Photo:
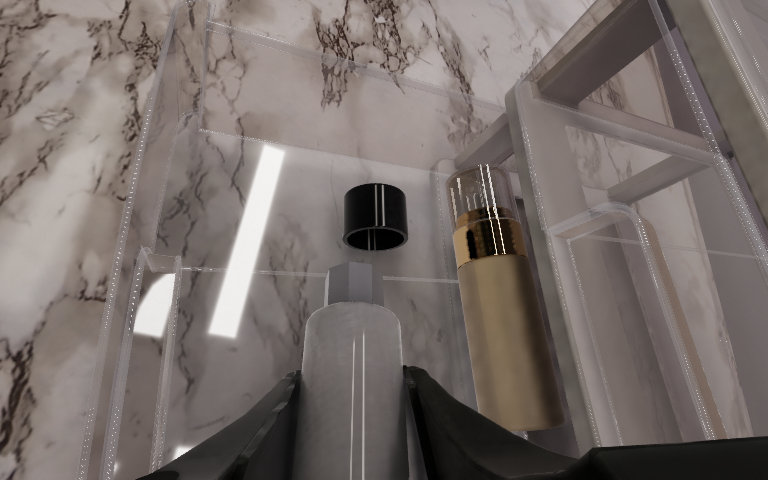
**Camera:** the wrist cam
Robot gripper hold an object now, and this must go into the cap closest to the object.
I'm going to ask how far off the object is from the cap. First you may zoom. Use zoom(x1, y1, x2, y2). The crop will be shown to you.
zoom(220, 130, 570, 480)
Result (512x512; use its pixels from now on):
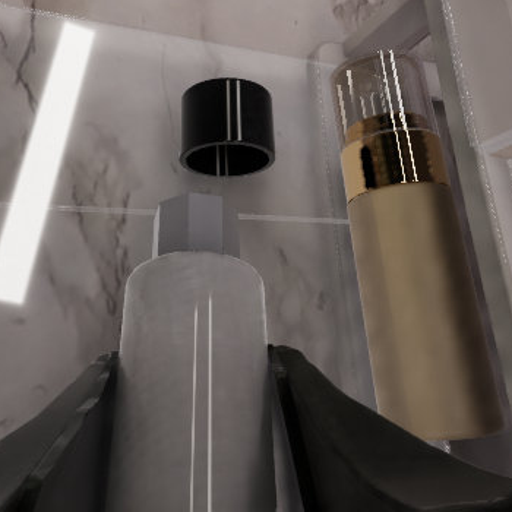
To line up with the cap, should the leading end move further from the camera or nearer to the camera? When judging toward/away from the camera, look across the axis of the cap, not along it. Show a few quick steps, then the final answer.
Leading end at (196,215), cap at (227,161)
Gap along the axis ≈ 17.5 mm
Pushed straight in, it lands at (195,155)
Its miss has a component of 5.9 px nearer to the camera
Scale that way ≈ 1.34 px/mm
Offset = 5.9 / 1.34 = 4.4 mm
So: Further
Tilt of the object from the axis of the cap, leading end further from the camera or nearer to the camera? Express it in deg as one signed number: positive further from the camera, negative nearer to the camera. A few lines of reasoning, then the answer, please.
If it were straight, the object would be seen about 73° from end-on
It's seen about 58° from end-on
Its rear end leans 73 - 58 = 15° nearer to the camera, so its leading end points further from the camera
So: 15
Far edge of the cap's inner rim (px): (226,175)
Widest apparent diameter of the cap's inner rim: 84 px
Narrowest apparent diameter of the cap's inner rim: 32 px
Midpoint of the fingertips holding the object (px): (191,347)
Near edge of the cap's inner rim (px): (228,144)
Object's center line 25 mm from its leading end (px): (194,302)
